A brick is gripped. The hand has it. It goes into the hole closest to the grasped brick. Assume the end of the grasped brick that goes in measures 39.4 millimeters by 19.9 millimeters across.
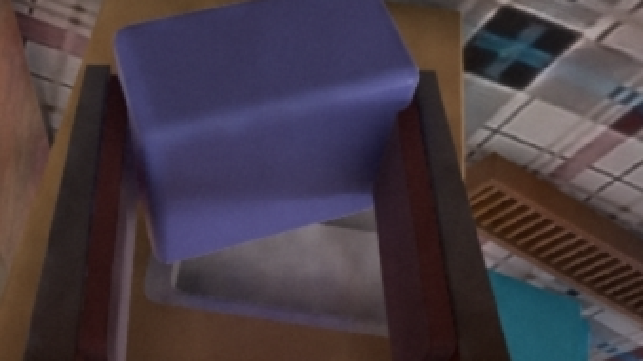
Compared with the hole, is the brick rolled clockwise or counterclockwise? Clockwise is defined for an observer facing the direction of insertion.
Counterclockwise

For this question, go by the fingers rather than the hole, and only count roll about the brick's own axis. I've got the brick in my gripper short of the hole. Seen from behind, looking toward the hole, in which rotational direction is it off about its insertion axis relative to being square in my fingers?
Counter-clockwise

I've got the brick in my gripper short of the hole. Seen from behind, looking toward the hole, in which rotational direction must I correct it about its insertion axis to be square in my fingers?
Clockwise

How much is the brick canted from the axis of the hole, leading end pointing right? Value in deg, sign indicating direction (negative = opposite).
0

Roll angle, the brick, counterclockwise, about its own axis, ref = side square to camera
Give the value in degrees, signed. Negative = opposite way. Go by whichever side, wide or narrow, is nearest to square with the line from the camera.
23

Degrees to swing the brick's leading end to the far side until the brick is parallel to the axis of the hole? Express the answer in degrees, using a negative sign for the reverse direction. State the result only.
-3

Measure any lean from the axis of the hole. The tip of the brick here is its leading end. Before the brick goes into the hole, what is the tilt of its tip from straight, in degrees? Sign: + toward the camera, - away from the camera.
-3°
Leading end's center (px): [254, 190]
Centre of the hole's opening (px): [297, 248]
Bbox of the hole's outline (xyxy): [168, 176, 414, 327]
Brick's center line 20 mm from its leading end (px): [260, 127]
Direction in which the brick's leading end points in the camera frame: [-0.07, 0.56, 0.82]
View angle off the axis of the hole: 29°
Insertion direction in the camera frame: [-0.09, 0.61, 0.79]
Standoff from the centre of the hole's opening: 18 mm
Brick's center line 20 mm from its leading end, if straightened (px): [263, 121]
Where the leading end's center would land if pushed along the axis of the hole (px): [248, 240]
